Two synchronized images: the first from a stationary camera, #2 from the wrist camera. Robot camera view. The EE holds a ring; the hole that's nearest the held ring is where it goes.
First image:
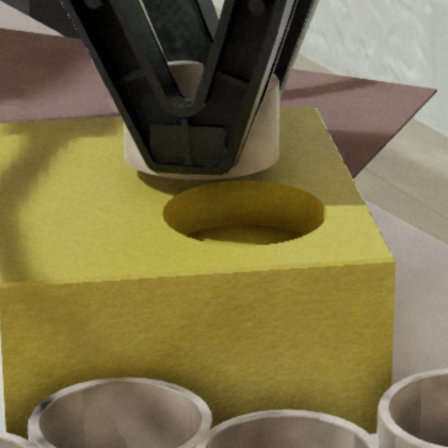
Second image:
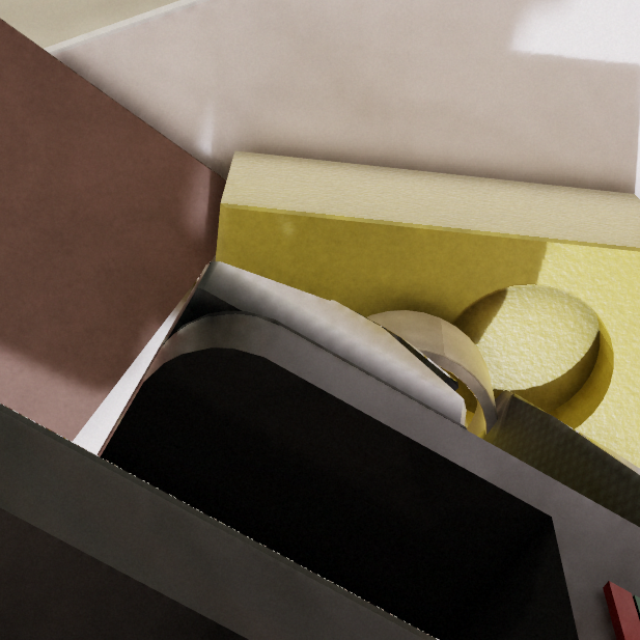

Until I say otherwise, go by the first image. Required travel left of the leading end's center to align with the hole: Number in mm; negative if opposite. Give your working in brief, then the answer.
Leading end at (201, 155), hole at (244, 212)
Gap along the axis ≈ 2.9 mm
Pushed straight in, it lands at (202, 172)
Its miss has a component of 42.5 px left
Scale that way ≈ 6.14 px/mm
Offset = 42.5 / 6.14 = 6.9 mm
Answer: -6.9

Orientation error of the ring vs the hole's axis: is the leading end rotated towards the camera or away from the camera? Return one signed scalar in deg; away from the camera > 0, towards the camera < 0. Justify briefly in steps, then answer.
Leading end at (201, 155)
10 mm back along its center line: (201, 97)
If it were straight, that would be at (201, 99)
The difference has a component of 1.6 px away from the camera
At about 2.12 px/mm, that's 1.6 / 2.12 = 0.8 mm
Its back end leans asin(0.8 / 10) = 5° that way, so its leading end points towards the camera
Answer: -5

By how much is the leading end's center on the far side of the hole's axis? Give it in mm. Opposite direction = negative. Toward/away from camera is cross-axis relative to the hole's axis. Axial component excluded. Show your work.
The first image: leading end at (201, 155), hole at (244, 212)
The second image: leading end at (402, 392), hole at (524, 367)
Let g be the gap along the axis, d the offset away from the first image's camera, and s the offset to the right in the first image
s ≈ -6.9 mm
In the first image it looks 9.3 mm out along the axis: 0.92 g + 0.4 d = 9.3
In the second image it looks -17.5 mm across the axis (right is positive): -0.78 d + 0.63 s = -17.5
Solving: g = 2.8 mm, d = 16.9 mm
Answer: 16.9
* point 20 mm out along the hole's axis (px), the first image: (244, 94)
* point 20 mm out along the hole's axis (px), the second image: (553, 435)
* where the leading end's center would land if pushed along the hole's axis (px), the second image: (400, 382)

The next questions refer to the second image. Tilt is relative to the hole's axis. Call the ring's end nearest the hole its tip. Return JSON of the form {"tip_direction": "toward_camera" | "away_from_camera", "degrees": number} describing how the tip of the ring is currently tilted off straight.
{"tip_direction": "away_from_camera", "degrees": 2}

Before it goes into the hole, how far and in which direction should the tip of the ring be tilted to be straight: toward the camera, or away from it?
2° toward the camera
